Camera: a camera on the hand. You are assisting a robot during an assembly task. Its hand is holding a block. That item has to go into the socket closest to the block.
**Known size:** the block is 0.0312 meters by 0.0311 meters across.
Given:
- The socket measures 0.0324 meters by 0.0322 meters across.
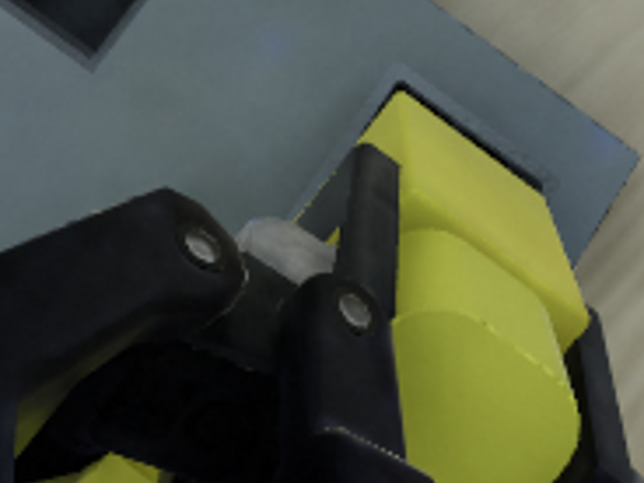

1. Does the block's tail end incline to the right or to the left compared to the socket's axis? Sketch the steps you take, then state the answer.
Leading end at [414, 219]
50 mm back along its center line: [438, 397]
If it were straight, that would be at [482, 288]
The difference has a component of 41.6 px to the left
At about 7.98 px/mm, that's 41.6 / 7.98 = 5.2 mm
Its tail end leans asin(5.2 / 50) = 6° that way, so its leading end points to the right
=> Left

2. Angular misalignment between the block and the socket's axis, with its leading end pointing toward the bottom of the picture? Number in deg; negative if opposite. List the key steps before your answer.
Leading end at [414, 219]
50 mm back along its center line: [438, 397]
If it were straight, that would be at [482, 288]
The difference has a component of 110.9 px toward the bottom of the picture
At about 8.71 px/mm, that's 110.9 / 8.71 = 12.7 mm
Its tail end leans asin(12.7 / 50) = 15° that way, so its leading end points toward the top of the picture
=> -15

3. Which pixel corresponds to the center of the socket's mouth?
[419, 211]

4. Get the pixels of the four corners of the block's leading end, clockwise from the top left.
[399, 87], [548, 199], [429, 348], [279, 238]

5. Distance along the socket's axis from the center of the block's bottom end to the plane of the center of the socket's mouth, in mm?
Unclear from nearly end-on: probably 3 to 27 mm. A side view would help.

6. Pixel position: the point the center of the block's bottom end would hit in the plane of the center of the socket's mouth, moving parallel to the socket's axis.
[402, 206]
